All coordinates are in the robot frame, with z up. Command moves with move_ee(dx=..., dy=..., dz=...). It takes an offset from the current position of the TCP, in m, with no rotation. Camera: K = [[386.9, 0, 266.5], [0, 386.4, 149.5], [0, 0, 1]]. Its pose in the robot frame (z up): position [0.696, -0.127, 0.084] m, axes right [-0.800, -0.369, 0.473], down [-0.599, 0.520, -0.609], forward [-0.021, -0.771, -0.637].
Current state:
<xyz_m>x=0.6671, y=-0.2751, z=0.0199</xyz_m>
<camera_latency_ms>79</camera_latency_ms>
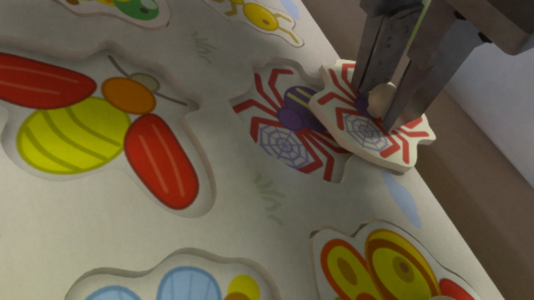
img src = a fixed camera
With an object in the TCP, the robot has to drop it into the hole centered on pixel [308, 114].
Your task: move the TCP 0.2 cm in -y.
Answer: move_ee(dx=0.0000, dy=-0.0020, dz=0.0000)
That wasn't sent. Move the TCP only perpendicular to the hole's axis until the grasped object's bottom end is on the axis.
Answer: move_ee(dx=0.0227, dy=0.0273, dz=0.0000)
